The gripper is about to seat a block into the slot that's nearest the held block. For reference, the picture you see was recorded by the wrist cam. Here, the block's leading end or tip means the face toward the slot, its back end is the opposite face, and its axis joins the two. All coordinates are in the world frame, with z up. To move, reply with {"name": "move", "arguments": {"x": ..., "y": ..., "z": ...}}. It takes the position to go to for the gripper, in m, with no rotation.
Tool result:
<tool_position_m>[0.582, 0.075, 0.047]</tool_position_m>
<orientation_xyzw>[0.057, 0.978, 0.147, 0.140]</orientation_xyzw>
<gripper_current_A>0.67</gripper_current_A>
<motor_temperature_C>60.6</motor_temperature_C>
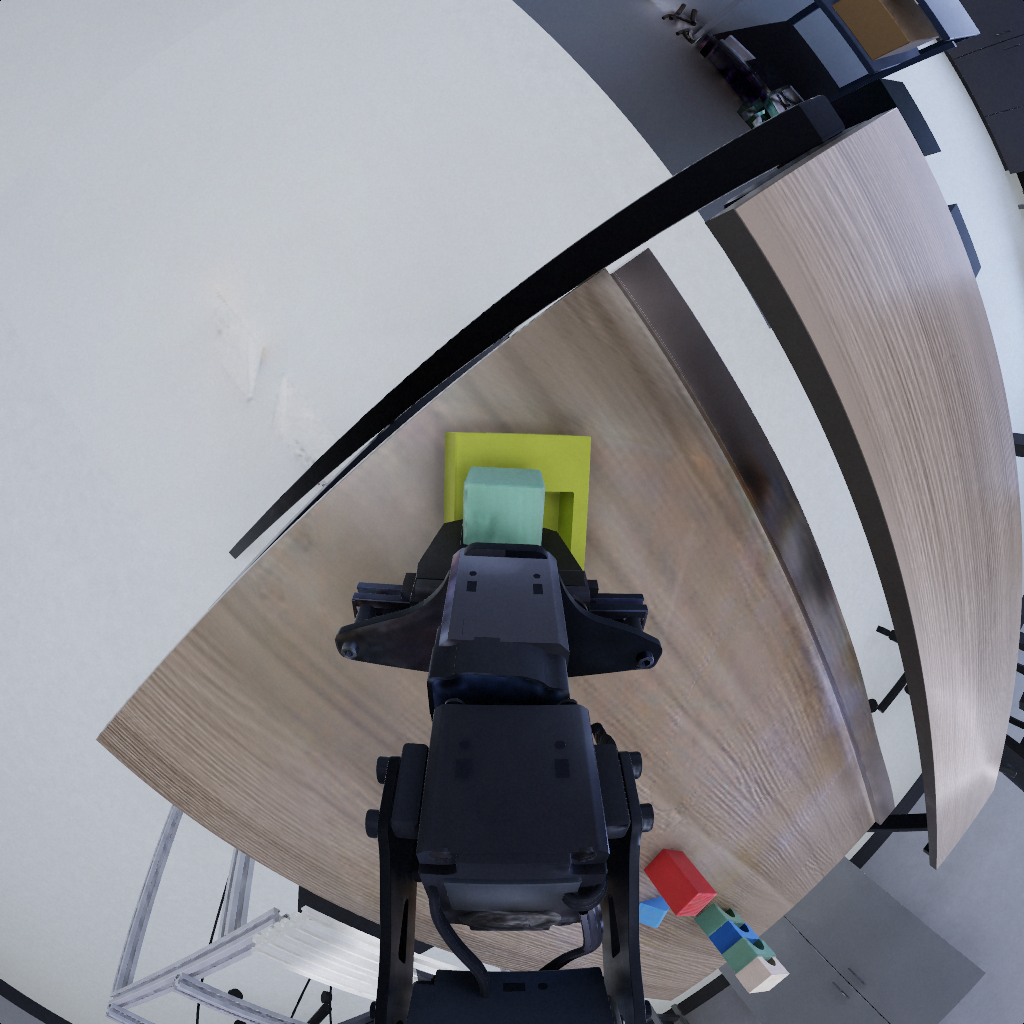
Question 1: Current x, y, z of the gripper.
[0.582, 0.075, 0.047]

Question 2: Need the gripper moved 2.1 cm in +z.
{"name": "move", "arguments": {"x": 0.582, "y": 0.075, "z": 0.068}}
